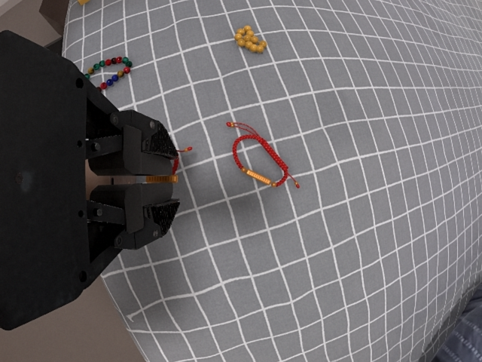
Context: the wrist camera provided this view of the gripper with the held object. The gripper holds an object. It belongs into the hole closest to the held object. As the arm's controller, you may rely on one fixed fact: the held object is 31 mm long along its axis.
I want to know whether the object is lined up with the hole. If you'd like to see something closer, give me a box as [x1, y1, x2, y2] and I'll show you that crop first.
[80, 140, 180, 240]
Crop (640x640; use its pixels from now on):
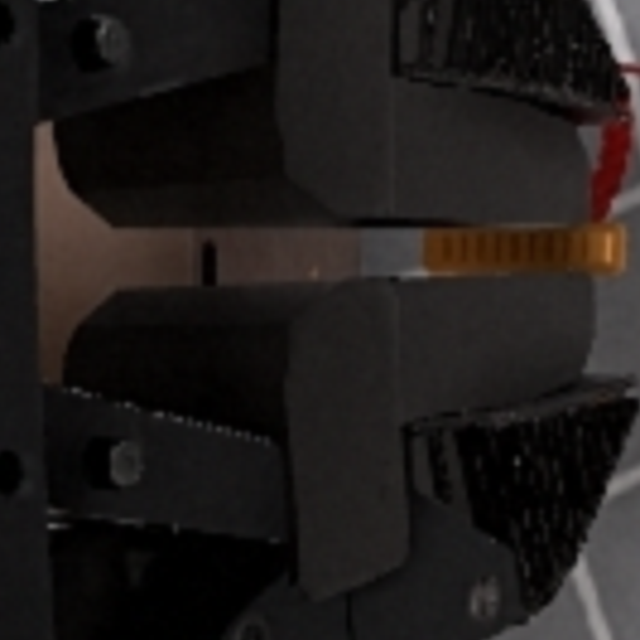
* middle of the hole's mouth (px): [209, 268]
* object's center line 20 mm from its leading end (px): [553, 248]
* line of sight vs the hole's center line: 66°
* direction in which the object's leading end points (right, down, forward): [-1.00, 0.00, 0.07]
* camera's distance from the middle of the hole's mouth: 22.7 cm

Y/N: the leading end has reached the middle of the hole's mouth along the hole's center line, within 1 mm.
no
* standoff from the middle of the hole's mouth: 34.0 mm
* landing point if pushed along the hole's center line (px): [209, 250]

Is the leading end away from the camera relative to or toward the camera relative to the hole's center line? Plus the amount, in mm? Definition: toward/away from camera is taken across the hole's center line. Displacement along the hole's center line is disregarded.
0.1 mm toward

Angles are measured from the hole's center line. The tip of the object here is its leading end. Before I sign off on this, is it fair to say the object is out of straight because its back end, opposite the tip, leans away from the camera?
No

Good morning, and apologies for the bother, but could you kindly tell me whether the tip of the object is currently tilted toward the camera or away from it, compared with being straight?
Away

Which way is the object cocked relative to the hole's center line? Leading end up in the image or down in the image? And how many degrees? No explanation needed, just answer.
0°
